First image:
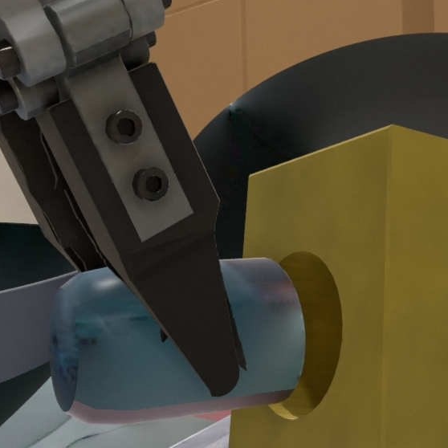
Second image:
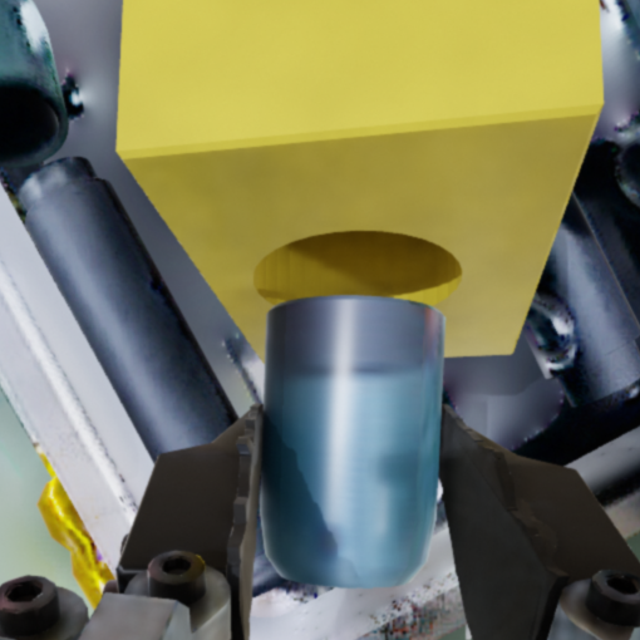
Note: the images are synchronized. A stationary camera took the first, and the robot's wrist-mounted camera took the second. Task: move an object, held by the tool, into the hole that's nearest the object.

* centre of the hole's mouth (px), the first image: (293, 332)
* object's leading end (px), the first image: (270, 328)
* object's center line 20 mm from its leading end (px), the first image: (182, 337)
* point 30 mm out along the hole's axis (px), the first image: (166, 318)
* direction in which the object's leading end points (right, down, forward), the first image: [0.90, 0.02, 0.43]
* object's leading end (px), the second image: (355, 314)
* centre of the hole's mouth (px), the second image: (356, 282)
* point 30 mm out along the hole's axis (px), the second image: (356, 456)
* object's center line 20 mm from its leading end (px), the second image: (350, 433)
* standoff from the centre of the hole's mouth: 5.8 mm
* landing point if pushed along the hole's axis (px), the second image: (355, 281)
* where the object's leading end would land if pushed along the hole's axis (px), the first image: (293, 331)
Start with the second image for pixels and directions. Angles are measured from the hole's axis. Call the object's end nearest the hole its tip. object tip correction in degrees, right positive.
-2.2
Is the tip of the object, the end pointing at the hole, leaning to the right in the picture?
Yes
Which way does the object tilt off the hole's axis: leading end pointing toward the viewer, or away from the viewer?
toward
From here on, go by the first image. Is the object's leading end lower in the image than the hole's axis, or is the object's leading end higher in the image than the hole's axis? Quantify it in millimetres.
higher, 0.2 mm
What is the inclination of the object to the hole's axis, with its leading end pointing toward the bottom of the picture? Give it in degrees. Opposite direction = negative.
-10.5
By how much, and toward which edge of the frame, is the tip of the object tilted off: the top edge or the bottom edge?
10.5° toward the top edge
